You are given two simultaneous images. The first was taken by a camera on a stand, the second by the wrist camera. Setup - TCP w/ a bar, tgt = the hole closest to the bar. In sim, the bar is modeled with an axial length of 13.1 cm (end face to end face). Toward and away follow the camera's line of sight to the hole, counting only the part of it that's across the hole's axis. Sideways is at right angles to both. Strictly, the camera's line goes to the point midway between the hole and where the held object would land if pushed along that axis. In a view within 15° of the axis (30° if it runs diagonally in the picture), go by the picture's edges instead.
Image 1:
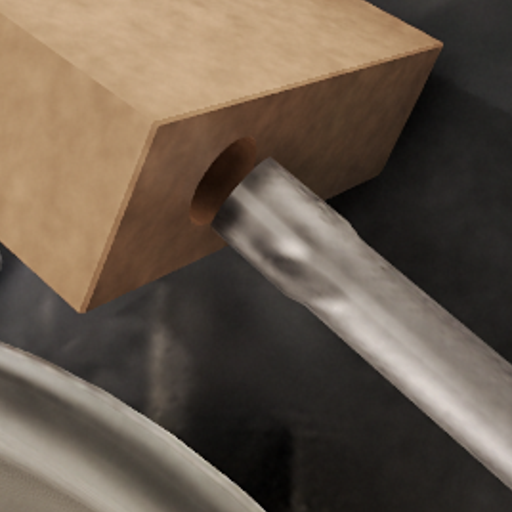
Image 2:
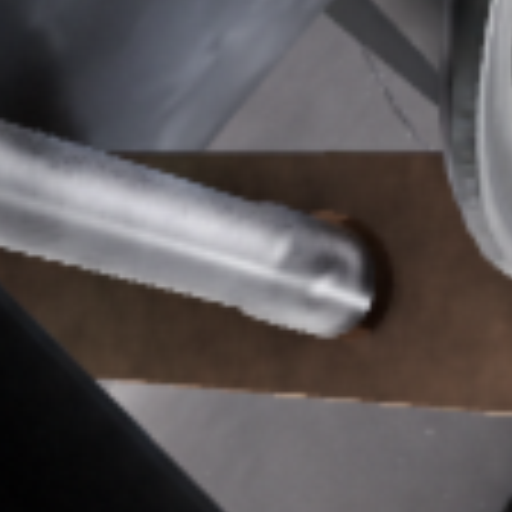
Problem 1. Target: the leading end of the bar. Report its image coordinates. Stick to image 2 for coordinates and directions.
(328, 276)
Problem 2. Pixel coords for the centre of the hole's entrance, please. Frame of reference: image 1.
(225, 182)
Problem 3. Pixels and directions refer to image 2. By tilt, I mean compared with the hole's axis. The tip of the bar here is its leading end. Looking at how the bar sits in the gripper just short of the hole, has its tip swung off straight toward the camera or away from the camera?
Its tip has swung 7° toward the camera.
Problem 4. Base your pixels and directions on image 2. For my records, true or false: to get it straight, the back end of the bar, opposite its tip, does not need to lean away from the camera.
True
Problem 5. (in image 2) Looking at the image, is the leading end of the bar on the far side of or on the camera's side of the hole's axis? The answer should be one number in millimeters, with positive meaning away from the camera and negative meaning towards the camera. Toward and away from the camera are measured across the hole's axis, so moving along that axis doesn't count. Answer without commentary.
-0.4
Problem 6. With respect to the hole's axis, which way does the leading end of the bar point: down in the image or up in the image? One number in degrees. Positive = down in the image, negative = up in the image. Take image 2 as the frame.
11
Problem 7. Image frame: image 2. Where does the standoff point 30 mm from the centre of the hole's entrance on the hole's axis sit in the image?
(213, 277)
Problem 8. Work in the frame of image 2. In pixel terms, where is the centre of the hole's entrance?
(336, 272)
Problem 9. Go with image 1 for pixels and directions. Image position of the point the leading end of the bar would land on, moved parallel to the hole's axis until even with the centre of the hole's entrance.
(224, 181)
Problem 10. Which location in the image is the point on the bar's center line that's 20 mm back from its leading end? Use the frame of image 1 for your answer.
(358, 295)
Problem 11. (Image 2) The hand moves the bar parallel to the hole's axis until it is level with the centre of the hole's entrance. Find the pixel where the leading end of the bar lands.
(339, 275)
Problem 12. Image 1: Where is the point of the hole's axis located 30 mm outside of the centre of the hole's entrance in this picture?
(411, 317)
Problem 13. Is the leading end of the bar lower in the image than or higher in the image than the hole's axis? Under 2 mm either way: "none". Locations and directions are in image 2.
none
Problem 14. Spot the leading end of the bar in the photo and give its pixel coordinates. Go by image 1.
(241, 193)
